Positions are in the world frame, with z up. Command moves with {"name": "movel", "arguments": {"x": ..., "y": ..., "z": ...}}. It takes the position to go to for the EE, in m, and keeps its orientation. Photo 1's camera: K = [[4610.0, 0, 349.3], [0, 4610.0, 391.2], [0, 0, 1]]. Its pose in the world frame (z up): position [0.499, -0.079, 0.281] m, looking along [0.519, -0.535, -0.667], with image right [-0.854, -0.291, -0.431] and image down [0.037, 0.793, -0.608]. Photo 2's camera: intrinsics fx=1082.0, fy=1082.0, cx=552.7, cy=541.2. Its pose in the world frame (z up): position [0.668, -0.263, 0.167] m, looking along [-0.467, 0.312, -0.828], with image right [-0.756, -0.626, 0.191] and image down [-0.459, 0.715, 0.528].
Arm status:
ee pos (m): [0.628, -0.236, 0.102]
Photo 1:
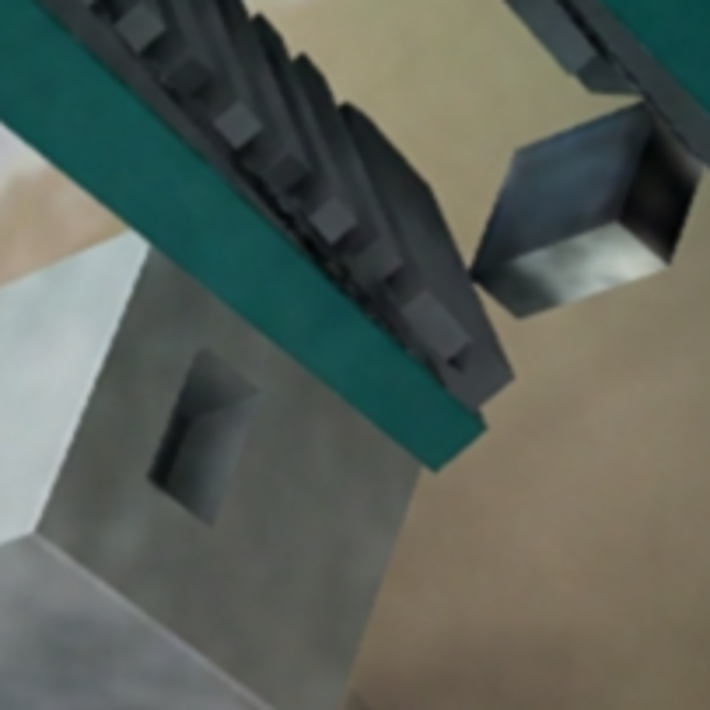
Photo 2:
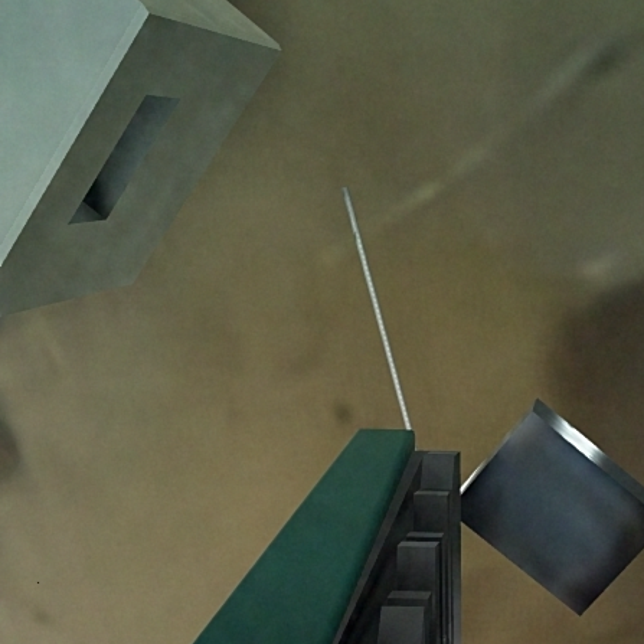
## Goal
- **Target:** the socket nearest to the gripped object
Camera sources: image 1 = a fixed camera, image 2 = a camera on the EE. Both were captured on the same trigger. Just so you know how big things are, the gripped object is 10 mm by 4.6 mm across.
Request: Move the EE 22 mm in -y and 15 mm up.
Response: {"name": "movel", "arguments": {"x": 0.628, "y": -0.258, "z": 0.117}}
